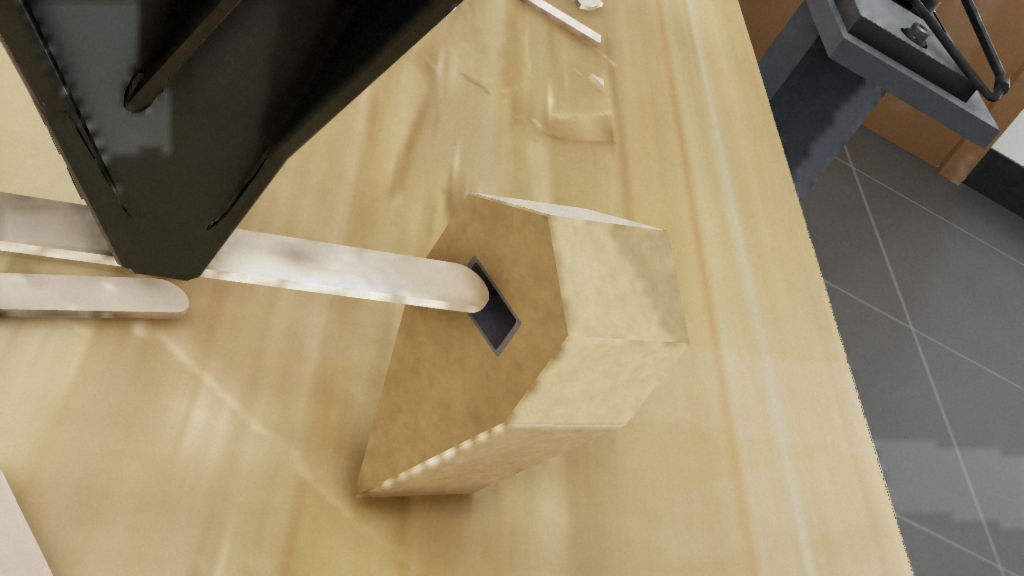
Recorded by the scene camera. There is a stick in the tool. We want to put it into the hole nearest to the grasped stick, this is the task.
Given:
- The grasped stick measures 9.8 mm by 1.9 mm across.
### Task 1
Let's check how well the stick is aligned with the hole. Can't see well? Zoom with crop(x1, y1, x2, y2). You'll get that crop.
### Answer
crop(280, 170, 590, 480)
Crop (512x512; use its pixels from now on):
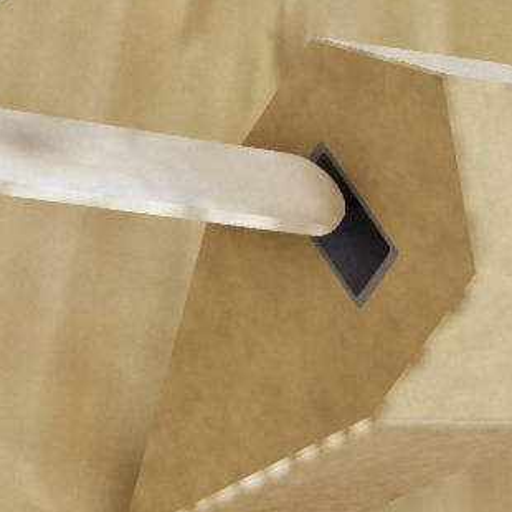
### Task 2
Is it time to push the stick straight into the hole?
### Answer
Not yet. Swing the stick's tail end 2.7 degrees toward the bottom of the picture and 5.4 degrees to the near side, pivoting on its leading end. Twist it 5.8 degrees counterclockwise, as seen from its tail end. Shift the stick 2.5 mm toward the bottom of the picture and 2.7 mm to the far side. Then slide it straight in.
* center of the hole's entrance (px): (340, 224)
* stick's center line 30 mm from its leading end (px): (92, 163)
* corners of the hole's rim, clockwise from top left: (323, 150), (391, 249), (356, 299), (290, 199)
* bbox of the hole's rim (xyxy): [290, 150, 391, 299]
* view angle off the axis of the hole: 47.0 degrees
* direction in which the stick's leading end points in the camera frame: [0.77, 0.12, 0.62]
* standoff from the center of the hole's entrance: 3.0 mm
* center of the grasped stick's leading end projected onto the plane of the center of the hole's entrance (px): (359, 201)
